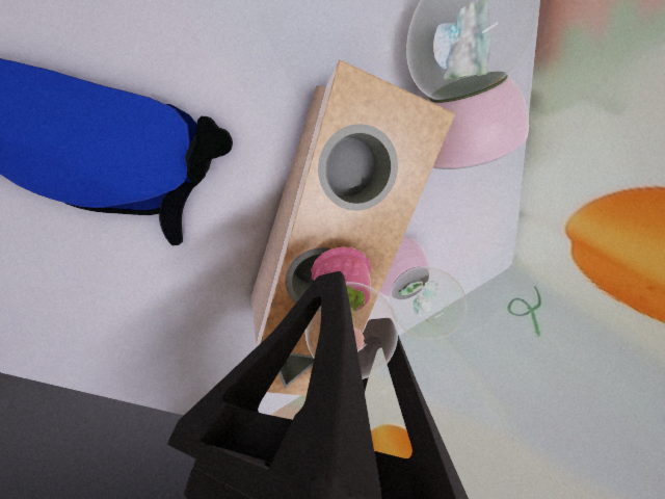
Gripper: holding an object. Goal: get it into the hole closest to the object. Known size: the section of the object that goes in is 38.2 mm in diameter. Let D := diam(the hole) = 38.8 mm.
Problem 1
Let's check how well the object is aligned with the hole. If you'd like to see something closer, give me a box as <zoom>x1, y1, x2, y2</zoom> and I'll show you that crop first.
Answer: <zoom>250, 180, 400, 330</zoom>
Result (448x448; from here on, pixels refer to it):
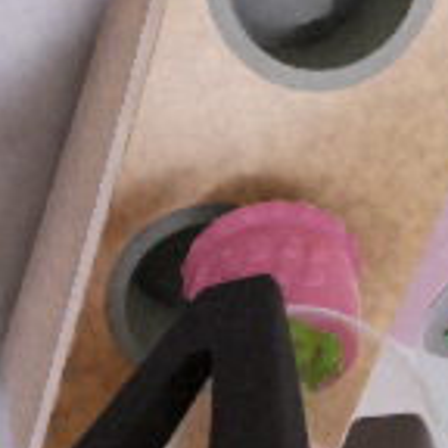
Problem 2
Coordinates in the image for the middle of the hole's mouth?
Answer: (212, 302)
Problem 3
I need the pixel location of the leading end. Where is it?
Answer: (270, 266)
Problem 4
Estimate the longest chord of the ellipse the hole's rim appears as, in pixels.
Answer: 174 px
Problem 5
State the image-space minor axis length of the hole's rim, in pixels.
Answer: 152 px
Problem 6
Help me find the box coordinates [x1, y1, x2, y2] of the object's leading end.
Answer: [182, 196, 358, 327]
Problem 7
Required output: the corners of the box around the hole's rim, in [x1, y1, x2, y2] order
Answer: [124, 222, 296, 376]
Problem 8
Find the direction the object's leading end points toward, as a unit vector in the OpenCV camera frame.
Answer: [-0.09, -0.62, 0.78]
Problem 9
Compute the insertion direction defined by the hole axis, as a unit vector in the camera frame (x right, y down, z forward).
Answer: [-0.15, -0.35, 0.92]
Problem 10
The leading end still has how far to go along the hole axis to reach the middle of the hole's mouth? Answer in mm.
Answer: 7.1 mm
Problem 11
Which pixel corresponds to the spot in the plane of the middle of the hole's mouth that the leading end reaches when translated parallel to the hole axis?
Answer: (264, 253)
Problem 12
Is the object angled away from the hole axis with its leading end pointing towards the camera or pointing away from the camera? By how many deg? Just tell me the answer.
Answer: towards, 15.9 deg
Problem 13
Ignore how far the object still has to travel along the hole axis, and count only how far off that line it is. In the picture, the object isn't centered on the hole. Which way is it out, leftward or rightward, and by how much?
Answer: Rightward, 14.6 mm
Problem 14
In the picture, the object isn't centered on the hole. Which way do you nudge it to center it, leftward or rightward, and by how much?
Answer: Leftward, 14.6 mm
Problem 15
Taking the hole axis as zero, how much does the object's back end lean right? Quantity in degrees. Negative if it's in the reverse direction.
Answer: -8.1
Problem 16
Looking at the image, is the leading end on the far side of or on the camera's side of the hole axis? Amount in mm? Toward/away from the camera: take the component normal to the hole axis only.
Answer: camera's side, 7.5 mm
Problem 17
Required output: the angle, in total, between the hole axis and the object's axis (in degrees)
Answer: 17.8 deg
